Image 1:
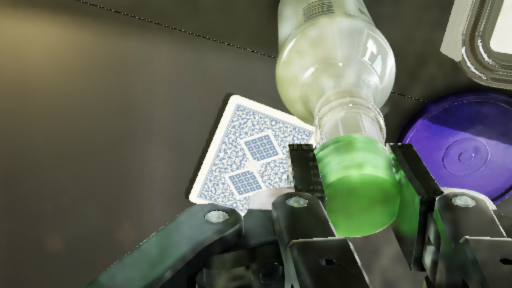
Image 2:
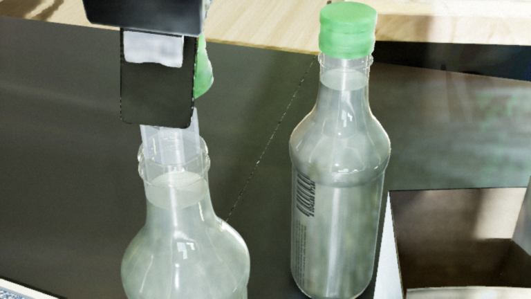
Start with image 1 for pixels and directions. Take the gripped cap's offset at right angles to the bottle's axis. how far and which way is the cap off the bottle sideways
2.7 mm left

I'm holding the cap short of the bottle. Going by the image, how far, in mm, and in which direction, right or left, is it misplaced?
2.7 mm, left

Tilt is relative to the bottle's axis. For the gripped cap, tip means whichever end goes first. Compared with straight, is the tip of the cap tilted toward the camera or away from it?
The tip is tilted 8° toward the camera.

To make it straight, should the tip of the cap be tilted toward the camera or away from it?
The tip should be tilted 8° away from the camera.

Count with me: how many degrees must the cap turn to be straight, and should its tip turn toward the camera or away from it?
8 degrees, away from the camera.

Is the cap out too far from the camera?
No
